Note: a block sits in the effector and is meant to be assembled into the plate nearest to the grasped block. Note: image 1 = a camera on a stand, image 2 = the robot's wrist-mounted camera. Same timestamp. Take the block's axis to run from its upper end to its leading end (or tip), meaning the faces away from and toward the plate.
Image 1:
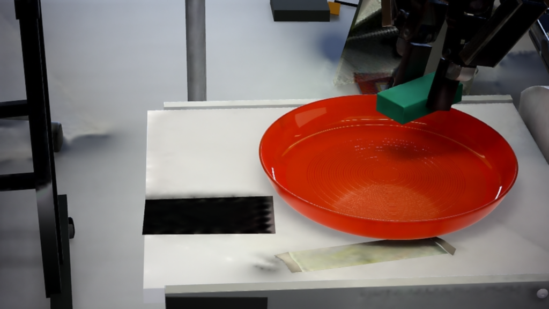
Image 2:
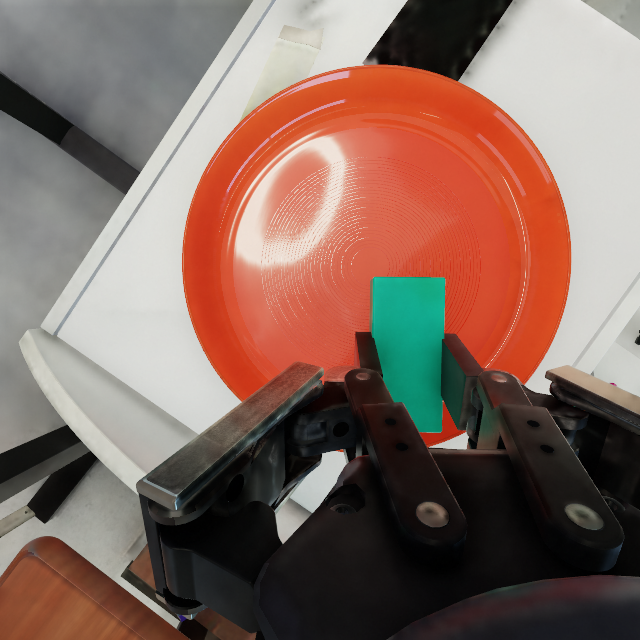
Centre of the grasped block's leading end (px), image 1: x=419, y=106
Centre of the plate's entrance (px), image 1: x=388, y=154
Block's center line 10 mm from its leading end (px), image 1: x=420, y=93
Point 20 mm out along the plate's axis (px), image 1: x=390, y=129
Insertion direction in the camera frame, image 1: [-0.01, 0.87, 0.50]
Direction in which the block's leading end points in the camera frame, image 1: [-0.01, 0.87, 0.50]
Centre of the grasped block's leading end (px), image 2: x=401, y=351
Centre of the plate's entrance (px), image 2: x=372, y=264
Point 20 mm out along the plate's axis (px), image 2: x=377, y=258
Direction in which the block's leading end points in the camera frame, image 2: [0.03, -0.02, 1.00]
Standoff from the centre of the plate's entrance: 22 mm
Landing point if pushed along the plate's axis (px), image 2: x=393, y=346
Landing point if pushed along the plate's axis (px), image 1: x=416, y=132

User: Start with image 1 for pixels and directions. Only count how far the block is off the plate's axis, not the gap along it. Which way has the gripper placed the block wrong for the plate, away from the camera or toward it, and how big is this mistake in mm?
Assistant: Away from the camera, 36 mm.

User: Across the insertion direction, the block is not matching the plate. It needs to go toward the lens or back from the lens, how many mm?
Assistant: Toward the lens, 36 mm.

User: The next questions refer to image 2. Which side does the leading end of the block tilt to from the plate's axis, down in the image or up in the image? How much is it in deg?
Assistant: 0°
